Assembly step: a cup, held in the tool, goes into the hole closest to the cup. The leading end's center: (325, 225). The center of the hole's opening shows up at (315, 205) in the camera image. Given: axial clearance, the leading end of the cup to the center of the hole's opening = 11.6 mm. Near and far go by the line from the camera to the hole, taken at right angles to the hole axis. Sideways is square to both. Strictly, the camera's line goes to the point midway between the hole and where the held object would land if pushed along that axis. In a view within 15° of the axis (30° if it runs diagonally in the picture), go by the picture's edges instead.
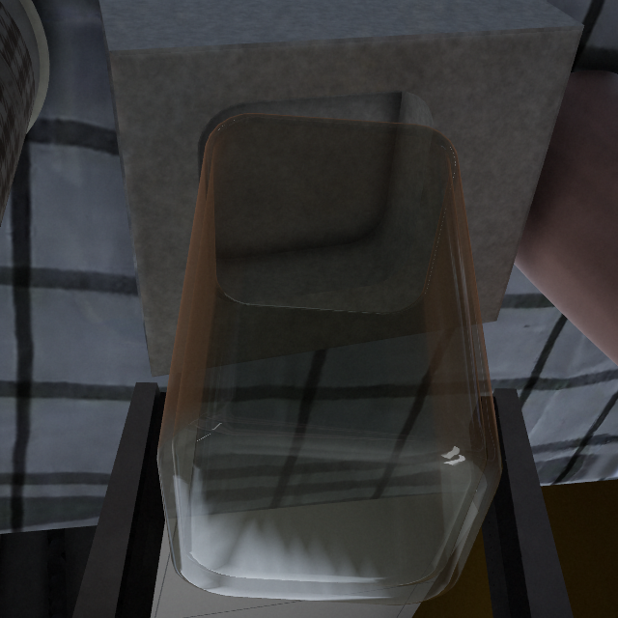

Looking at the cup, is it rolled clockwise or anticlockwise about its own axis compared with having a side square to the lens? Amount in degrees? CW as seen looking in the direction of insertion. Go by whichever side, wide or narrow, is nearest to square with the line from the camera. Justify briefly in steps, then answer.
Across its leading end, its midline runs from (207, 217) to (443, 232)
Square to the camera, that would run from (207, 224) to (444, 225)
So it's rolled about 4° clockwise
Final answer: clockwise, 4 degrees

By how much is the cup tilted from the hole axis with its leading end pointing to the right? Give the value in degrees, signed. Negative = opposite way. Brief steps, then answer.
Leading end at (325, 225)
50 mm back along its center line: (324, 360)
If it were straight, that would be at (392, 351)
The difference has a component of 63.6 px to the left
At about 4.56 px/mm, that's 63.6 / 4.56 = 13.9 mm
Its rear end leans asin(13.9 / 50) = 16° that way, so its leading end points to the right
Final answer: 16

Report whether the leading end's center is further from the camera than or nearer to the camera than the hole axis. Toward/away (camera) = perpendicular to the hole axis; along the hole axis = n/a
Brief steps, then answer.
Leading end at (325, 225), hole at (315, 205)
Gap along the axis ≈ 11.6 mm
Pushed straight in, it lands at (313, 202)
Its miss has a component of 3.6 px nearer to the camera
Scale that way ≈ 2.87 px/mm
Offset = 3.6 / 2.87 = 1.3 mm
Final answer: nearer

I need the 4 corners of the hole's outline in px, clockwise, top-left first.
(194, 105), (440, 87), (406, 280), (206, 309)

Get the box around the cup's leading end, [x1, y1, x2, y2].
[202, 107, 468, 318]

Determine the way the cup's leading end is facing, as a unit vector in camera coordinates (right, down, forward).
[0.02, -0.68, 0.74]
